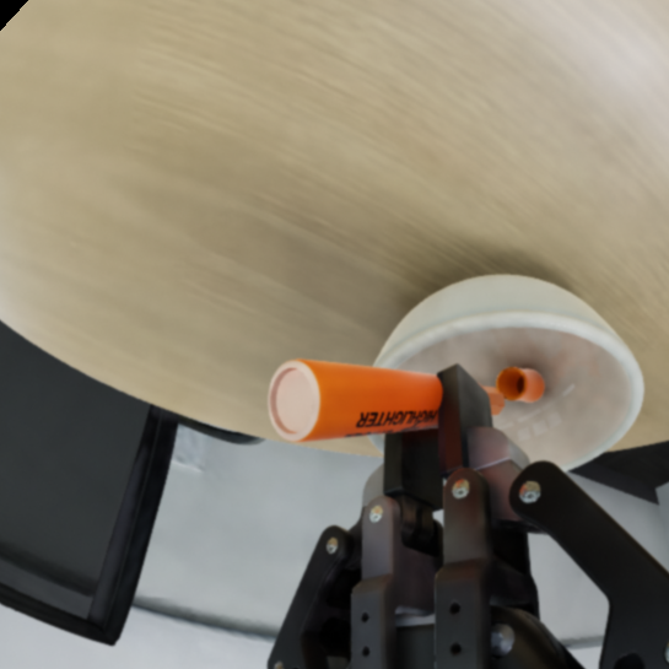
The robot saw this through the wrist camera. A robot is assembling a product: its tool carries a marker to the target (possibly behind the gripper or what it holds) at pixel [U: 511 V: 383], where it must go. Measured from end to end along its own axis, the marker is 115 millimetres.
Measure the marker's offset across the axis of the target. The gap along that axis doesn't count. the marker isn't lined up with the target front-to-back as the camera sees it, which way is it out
forward, toward the camera
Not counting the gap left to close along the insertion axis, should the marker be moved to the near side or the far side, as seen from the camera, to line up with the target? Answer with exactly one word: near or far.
far
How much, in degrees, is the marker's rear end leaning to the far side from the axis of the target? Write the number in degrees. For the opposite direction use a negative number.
-4
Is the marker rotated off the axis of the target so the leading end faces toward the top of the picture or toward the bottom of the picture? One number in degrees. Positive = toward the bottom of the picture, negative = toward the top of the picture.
0
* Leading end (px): [491, 401]
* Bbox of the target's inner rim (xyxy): [498, 369, 524, 397]
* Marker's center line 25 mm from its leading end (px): [468, 401]
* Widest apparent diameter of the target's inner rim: 29 px
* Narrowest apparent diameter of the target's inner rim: 27 px
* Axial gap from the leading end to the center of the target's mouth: 28.7 mm
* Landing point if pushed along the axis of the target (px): [514, 401]
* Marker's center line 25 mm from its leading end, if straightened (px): [464, 401]
